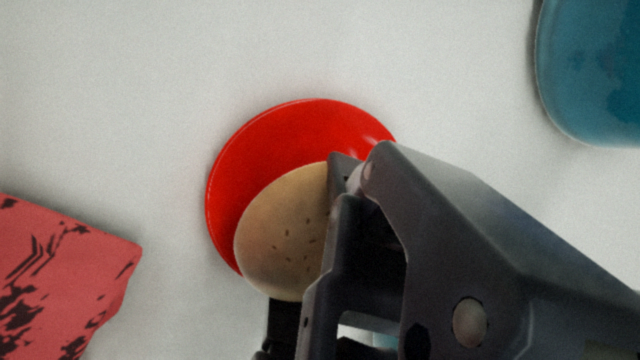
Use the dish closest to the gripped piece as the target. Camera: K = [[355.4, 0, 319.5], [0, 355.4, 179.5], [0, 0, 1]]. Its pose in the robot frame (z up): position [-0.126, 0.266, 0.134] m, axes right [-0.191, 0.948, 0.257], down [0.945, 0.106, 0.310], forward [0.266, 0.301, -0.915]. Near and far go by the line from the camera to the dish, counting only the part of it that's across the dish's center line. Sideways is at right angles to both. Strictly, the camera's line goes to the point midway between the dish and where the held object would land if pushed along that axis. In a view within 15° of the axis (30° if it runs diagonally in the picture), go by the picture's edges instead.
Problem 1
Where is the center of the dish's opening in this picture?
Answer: x=311, y=206
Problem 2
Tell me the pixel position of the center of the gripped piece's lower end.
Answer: x=311, y=224
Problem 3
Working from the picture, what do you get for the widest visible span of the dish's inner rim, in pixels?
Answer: 180 px
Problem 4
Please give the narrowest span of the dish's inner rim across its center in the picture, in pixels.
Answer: 162 px
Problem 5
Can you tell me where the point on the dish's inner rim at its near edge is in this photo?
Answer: x=265, y=127
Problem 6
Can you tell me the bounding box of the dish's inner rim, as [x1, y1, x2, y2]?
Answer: [217, 115, 393, 283]
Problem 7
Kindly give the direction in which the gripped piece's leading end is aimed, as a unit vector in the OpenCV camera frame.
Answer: [-0.37, -0.57, 0.73]
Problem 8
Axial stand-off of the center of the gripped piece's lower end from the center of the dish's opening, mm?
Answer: 16.4 mm
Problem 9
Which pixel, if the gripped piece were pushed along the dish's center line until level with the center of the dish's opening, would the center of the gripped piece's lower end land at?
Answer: x=303, y=209
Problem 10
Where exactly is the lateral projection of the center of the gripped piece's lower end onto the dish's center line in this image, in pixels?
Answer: x=319, y=220
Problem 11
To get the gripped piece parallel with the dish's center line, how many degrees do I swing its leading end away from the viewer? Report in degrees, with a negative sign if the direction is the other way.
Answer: 20
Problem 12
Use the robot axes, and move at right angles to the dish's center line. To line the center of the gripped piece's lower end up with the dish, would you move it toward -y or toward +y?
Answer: +y
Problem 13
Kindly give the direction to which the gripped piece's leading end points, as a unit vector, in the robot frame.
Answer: [-0.27, -0.19, -0.94]
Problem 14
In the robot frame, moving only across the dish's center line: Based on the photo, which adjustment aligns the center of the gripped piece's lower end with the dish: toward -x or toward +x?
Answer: -x
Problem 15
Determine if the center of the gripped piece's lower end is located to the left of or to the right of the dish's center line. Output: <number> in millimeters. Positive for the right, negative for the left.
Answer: -4.0
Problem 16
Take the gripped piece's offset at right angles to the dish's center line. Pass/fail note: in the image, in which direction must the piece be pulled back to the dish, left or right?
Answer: Right
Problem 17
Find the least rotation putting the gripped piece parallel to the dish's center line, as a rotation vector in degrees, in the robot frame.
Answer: [11, -16, 0]
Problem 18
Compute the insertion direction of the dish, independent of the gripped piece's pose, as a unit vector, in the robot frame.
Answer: [0.00, 0.00, -1.00]
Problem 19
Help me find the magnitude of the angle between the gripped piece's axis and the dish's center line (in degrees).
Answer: 20°
